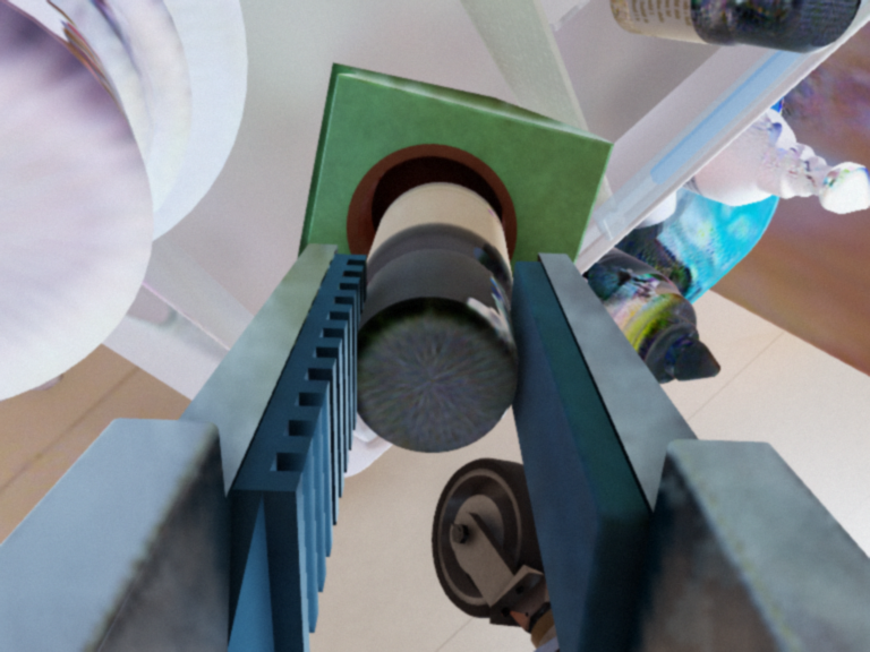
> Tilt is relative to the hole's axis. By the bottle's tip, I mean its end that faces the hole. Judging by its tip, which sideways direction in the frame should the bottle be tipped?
Right

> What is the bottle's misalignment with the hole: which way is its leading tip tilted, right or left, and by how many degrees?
Left, 2 degrees

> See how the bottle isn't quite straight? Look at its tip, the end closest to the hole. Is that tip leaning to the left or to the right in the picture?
Left

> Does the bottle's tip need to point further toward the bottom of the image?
Yes

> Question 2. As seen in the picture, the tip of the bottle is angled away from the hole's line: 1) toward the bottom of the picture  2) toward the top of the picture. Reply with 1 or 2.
2

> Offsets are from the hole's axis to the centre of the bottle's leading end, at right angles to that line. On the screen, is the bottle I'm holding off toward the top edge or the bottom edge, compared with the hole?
bottom

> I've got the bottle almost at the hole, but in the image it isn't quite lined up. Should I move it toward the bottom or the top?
top

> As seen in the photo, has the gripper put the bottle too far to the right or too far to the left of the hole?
It has put it too far to the right.

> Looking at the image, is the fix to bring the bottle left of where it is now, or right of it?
The fix is to bring it left.
